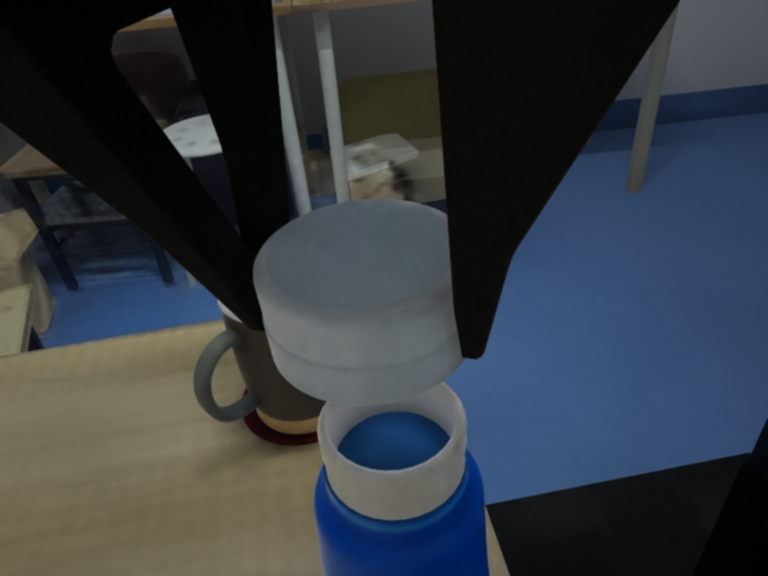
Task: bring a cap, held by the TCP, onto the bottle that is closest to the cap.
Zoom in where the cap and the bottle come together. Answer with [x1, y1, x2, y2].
[160, 106, 630, 576]
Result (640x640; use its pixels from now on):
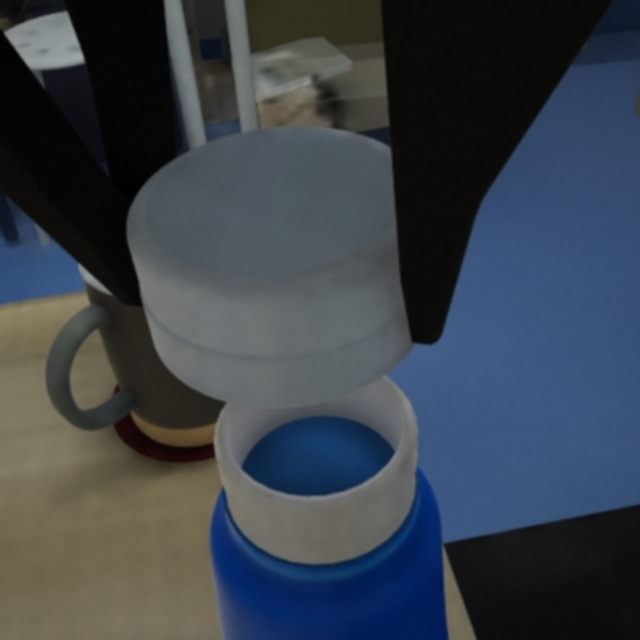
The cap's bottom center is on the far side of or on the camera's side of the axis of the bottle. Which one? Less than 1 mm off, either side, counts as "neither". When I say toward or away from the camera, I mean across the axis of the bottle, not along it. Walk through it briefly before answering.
Bottom at x=289, y=306, bottle at x=314, y=422
Gap along the axis ≈ 28.6 mm
Pushed straight on, it lands at x=304, y=434
Its miss has a component of 11.1 px towards the camera
Scale that way ≈ 4.48 px/mm
Offset = 11.1 / 4.48 = 2.5 mm
Answer: camera's side
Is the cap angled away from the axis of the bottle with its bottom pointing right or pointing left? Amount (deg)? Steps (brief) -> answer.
Bottom at x=289, y=306
20 mm back along its center line: x=274, y=194
If it were straight, that would be at x=276, y=192
The difference has a component of 2.2 px left
At about 7.44 px/mm, that's 2.2 / 7.44 = 0.3 mm
Its back end leans asin(0.3 / 20) = 1° that way, so its bottom points right
Answer: right, 1°
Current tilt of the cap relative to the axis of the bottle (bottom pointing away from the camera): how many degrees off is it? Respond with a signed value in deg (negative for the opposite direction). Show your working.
If it were straight, the cap would be seen about 50° from end-on
It's seen about 49° from end-on
Its back end leans 50 - 49 = 1° towards the camera, so its bottom points away from the camera
Answer: 1
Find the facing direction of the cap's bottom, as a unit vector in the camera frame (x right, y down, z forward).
[0.09, 0.80, 0.60]
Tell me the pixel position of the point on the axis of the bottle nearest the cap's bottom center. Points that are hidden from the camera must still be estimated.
x=301, y=294
